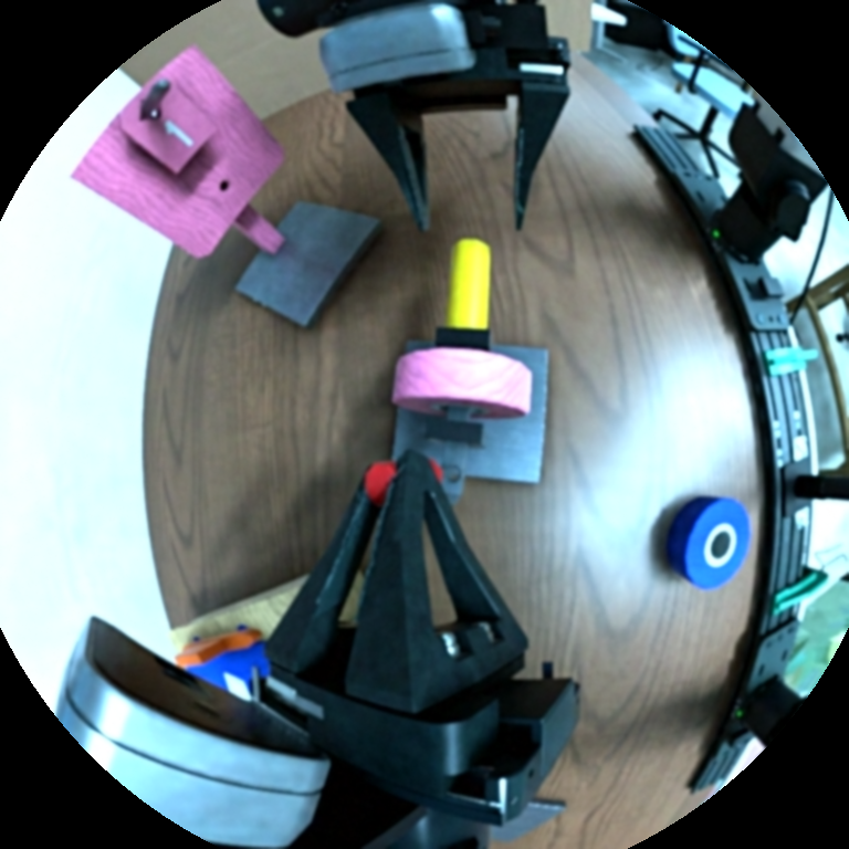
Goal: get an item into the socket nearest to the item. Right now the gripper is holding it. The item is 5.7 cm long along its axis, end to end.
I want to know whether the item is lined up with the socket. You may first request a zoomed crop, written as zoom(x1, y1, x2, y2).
zoom(400, 410, 520, 530)
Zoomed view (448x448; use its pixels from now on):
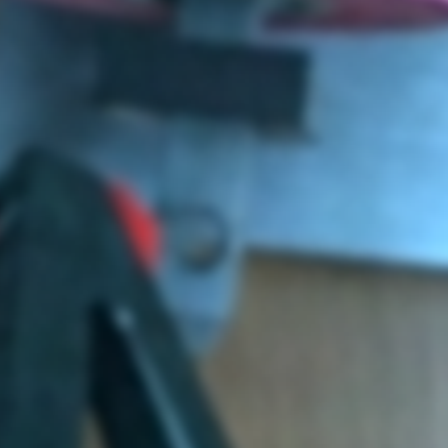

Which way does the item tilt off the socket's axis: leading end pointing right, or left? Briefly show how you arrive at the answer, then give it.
Leading end at (210,224)
10 mm back along its center line: (173,232)
If it were straight, that would be at (200,227)
The difference has a component of 27.7 px left
At about 8.14 px/mm, that's 27.7 / 8.14 = 3.4 mm
Its tail end leans asin(3.4 / 10) = 20° that way, so its leading end points right
=> right

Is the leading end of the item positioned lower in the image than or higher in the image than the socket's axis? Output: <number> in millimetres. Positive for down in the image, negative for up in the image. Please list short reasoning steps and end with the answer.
Leading end at (210,224), socket at (194,239)
Gap along the axis ≈ 4.7 mm
Pushed straight in, it lands at (214,223)
Its miss has a component of 16.1 px up in the image
Scale that way ≈ 7.48 px/mm
Offset = 16.1 / 7.48 = 2.2 mm
=> -2.2

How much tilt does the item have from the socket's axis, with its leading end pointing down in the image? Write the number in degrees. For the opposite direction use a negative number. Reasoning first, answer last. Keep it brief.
Leading end at (210,224)
10 mm back along its center line: (173,232)
If it were straight, that would be at (200,227)
The difference has a component of 5.3 px down in the image
At about 8.19 px/mm, that's 5.3 / 8.19 = 0.6 mm
Its tail end leans asin(0.6 / 10) = 3° that way, so its leading end points up in the image
=> -3
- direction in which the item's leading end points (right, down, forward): [0.53, 0.02, 0.85]
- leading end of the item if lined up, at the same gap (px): (189,241)
